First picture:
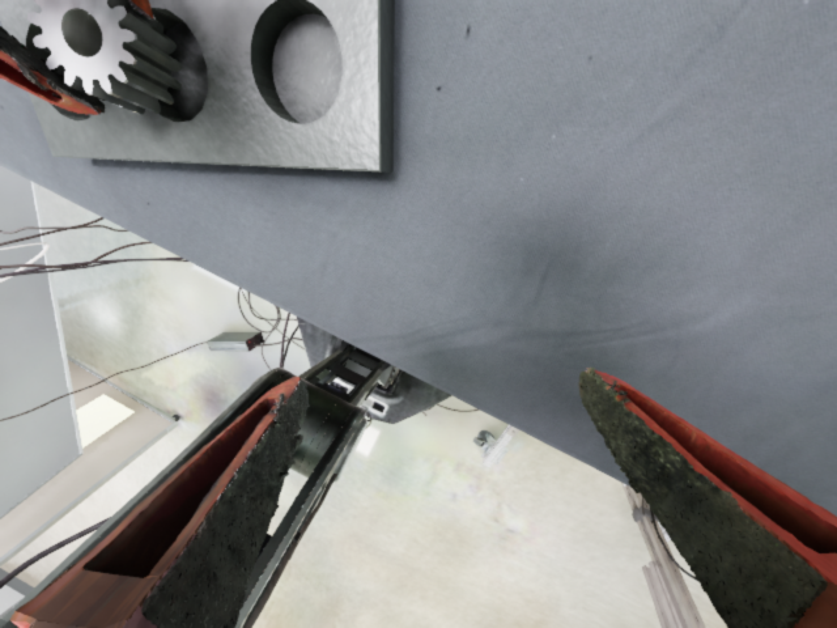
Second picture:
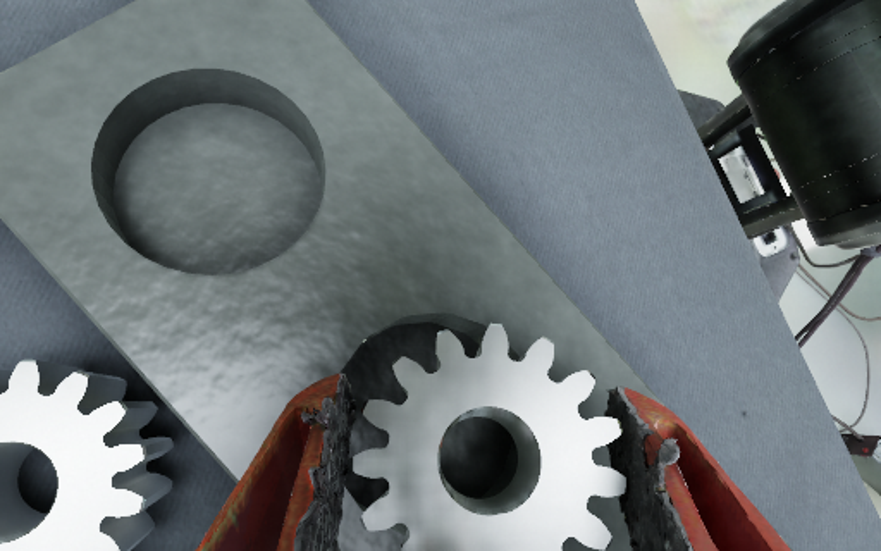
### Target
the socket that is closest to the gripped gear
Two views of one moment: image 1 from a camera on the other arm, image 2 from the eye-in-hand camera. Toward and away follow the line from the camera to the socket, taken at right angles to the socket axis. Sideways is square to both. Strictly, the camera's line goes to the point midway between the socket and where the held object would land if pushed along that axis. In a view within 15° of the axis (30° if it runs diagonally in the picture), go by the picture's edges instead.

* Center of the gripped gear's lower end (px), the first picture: [137, 63]
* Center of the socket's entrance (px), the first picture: [167, 68]
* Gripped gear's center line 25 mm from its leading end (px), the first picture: [82, 33]
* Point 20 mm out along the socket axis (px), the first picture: [123, 53]
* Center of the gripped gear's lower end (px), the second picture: [478, 456]
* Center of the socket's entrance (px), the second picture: [438, 421]
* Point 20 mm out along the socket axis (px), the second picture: [467, 423]
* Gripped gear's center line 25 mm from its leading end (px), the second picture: [489, 459]
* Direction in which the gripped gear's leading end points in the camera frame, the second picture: [0.00, 0.28, 0.96]
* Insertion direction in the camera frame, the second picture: [-0.25, 0.21, 0.94]
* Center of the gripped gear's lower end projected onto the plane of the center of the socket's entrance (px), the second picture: [467, 454]
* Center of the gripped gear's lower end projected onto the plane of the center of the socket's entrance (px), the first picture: [153, 68]
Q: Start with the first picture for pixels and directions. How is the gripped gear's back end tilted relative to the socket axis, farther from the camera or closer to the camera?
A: Closer
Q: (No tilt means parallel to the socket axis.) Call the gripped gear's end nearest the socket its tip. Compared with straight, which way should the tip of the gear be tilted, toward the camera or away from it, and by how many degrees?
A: Toward the camera, 10°
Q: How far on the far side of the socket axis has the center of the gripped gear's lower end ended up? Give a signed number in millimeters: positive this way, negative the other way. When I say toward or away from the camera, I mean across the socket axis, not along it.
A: 8.8
